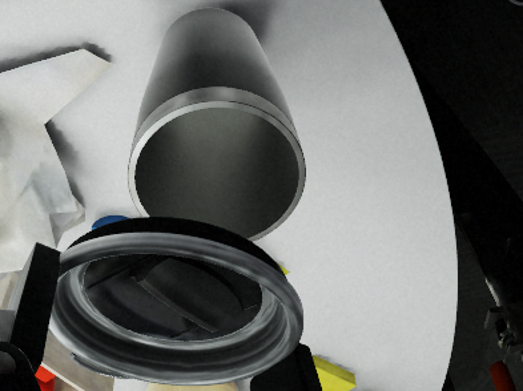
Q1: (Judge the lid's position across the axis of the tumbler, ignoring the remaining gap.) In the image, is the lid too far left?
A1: Yes

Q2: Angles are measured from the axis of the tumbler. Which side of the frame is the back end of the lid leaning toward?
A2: Left

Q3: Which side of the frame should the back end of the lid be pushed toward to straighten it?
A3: Right

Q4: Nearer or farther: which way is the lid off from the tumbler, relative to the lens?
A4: Nearer

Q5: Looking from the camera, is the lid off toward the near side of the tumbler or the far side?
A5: Near side

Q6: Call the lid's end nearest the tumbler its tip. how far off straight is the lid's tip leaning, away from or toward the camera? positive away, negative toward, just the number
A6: -10°
